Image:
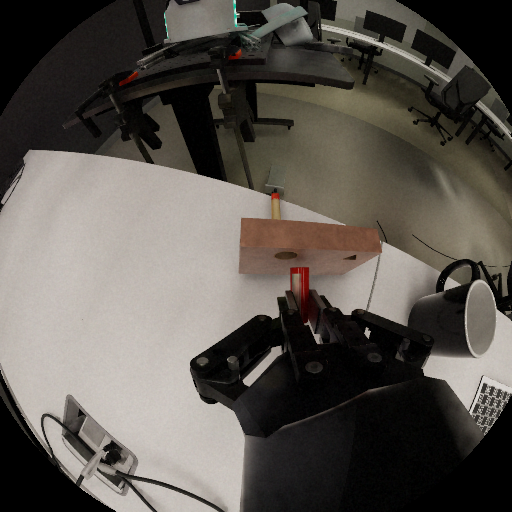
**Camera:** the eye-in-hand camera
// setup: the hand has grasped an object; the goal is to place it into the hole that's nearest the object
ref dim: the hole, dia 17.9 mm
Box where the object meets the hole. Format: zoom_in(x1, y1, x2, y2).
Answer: zoom_in(230, 240, 330, 340)
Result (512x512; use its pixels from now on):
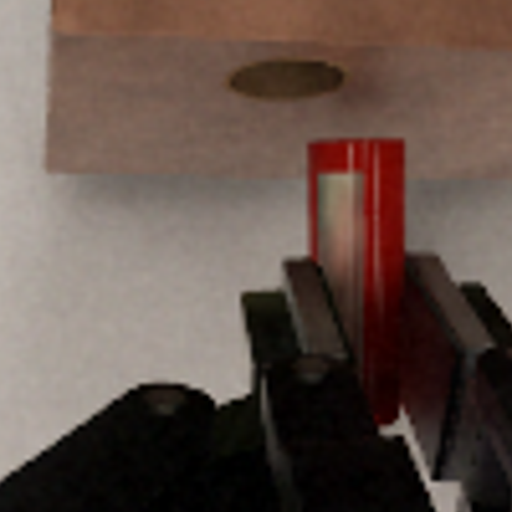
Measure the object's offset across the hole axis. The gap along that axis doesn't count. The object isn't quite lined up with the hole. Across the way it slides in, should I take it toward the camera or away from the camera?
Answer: toward
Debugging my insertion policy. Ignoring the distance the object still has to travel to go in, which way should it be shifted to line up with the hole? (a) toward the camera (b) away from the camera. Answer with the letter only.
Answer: a
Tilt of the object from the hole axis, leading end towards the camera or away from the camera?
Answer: Towards
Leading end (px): (355, 140)
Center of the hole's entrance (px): (287, 80)
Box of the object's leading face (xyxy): [306, 138, 404, 141]
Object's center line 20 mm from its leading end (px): (356, 263)
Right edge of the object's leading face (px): (405, 139)
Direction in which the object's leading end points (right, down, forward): [-0.01, -1.00, 0.08]
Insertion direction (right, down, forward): [0.00, -0.94, 0.34]
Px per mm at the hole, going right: 6.4
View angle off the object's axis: 89 degrees
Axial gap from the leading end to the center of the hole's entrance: 7.1 mm
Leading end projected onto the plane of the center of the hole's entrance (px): (352, 98)
